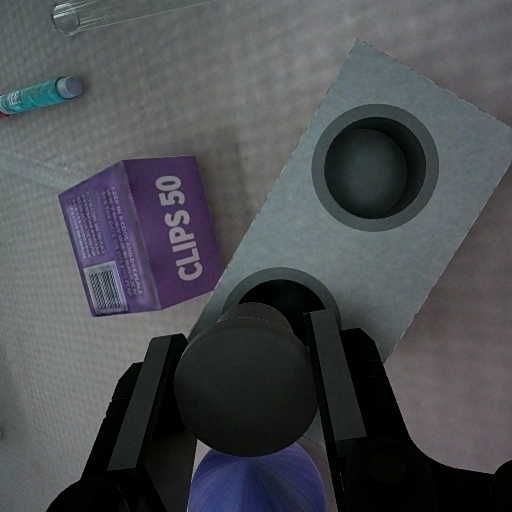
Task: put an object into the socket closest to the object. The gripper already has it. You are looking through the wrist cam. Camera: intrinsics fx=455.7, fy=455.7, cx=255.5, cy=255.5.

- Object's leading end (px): (253, 338)
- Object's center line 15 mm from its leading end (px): (249, 366)

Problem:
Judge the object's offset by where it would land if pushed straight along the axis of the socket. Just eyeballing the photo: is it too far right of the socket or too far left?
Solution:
It's too far left.

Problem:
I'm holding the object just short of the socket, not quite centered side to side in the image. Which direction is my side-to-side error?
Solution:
Leftward.
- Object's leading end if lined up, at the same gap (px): (280, 329)

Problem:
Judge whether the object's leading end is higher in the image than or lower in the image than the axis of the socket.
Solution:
Lower

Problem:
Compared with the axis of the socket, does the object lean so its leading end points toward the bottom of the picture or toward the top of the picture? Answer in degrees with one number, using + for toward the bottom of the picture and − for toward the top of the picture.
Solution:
-9

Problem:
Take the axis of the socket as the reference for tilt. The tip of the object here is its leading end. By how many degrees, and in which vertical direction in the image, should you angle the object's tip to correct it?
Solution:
9° down
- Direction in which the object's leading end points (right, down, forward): [0.06, -0.25, 0.97]
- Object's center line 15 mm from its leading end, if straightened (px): (250, 356)
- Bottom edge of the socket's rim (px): (280, 374)
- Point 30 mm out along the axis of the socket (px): (282, 364)
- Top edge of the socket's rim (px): (280, 279)
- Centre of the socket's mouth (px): (280, 327)
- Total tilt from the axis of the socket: 9 degrees
